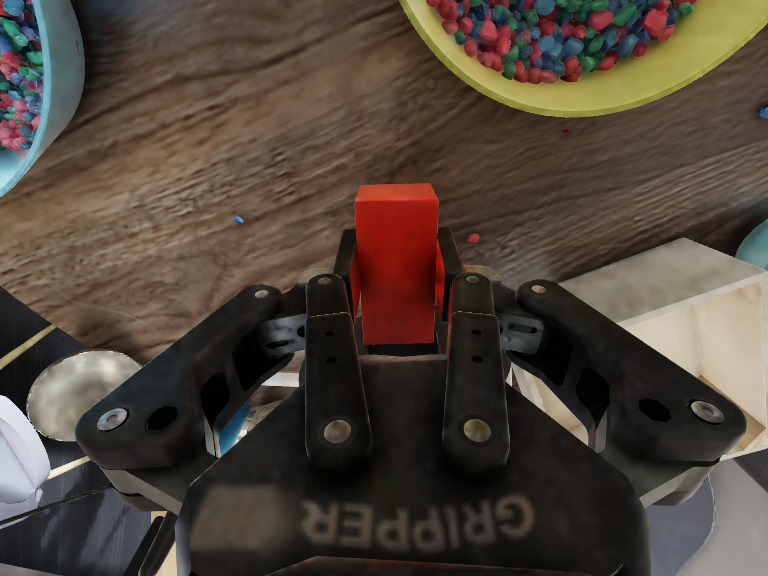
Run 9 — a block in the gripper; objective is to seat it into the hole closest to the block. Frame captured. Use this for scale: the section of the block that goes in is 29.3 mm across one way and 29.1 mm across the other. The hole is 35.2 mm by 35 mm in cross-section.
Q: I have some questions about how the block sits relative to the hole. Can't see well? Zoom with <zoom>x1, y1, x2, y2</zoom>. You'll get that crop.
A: <zoom>210, 100, 540, 430</zoom>
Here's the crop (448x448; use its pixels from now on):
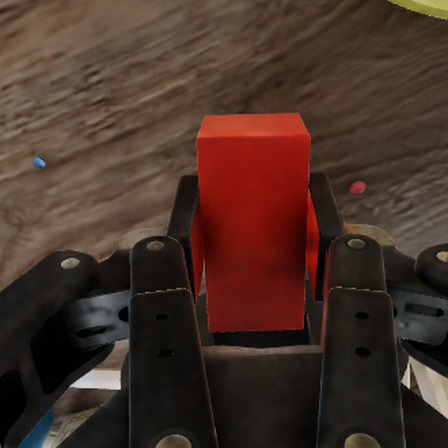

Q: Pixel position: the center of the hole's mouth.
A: x=260, y=343

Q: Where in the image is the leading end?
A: x=255, y=306

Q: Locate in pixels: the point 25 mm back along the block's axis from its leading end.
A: x=254, y=237

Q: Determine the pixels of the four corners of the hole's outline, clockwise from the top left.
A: x=210, y=322, x=306, y=310, x=321, y=369, x=205, y=384

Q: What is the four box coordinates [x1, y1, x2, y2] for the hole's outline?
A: [205, 310, 321, 384]

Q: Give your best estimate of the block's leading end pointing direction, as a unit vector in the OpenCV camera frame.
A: [0.03, 0.90, 0.44]

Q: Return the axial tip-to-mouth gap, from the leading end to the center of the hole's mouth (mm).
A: 11.9

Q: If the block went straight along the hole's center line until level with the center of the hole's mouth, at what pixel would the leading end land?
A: x=259, y=337

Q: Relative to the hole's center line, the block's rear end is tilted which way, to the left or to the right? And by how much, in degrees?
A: 6.7 deg right

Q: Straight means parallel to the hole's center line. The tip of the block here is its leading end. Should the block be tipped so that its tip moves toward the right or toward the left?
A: Its tip should move toward the right.

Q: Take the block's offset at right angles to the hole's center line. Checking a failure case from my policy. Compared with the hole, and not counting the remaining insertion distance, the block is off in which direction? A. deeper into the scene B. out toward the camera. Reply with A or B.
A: A

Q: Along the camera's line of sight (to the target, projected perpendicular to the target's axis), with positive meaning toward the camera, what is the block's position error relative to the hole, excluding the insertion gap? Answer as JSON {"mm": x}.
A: {"mm": -4.0}
